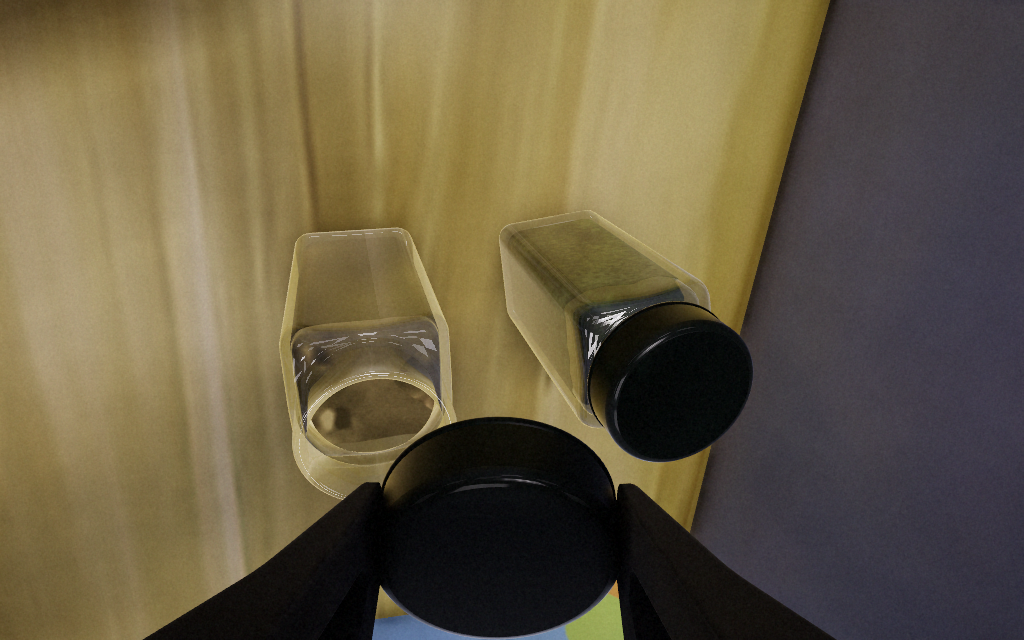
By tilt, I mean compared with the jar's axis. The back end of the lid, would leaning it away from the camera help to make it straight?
No
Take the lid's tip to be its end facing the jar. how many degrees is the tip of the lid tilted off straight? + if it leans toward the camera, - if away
+3.8°
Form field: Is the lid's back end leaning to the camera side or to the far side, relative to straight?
The back end leans 3.8° to the far side.
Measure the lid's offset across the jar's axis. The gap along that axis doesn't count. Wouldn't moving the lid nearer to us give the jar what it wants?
No
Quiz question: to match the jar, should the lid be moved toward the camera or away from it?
Away from it
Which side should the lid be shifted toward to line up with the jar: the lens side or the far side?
the far side
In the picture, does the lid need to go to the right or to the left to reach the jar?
It needs to go to the left.
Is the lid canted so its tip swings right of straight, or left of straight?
Right
